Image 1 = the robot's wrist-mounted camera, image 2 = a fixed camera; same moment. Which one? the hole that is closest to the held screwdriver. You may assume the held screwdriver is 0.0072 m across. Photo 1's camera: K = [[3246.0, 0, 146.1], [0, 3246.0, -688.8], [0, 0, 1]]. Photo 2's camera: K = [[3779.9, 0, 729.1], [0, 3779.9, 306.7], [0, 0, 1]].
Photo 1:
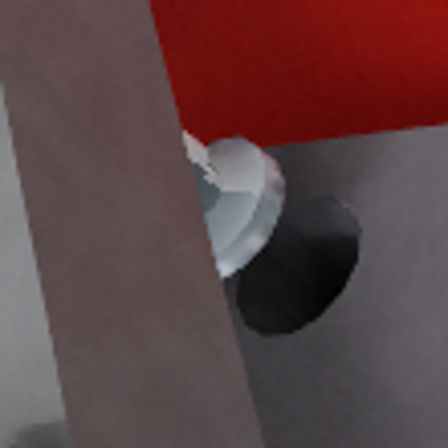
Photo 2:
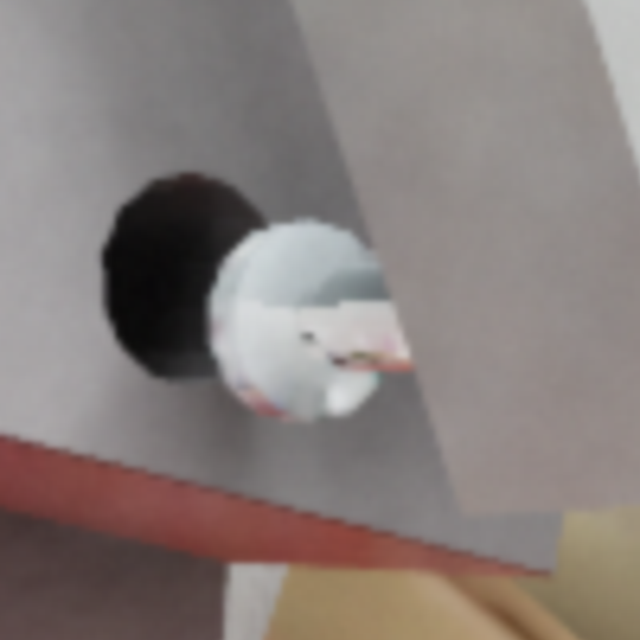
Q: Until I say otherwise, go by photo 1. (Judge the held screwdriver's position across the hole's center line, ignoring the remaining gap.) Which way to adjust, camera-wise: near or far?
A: Near.
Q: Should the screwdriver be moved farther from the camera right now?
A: No
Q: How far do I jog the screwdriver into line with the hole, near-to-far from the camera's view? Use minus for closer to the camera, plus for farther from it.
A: -3 mm
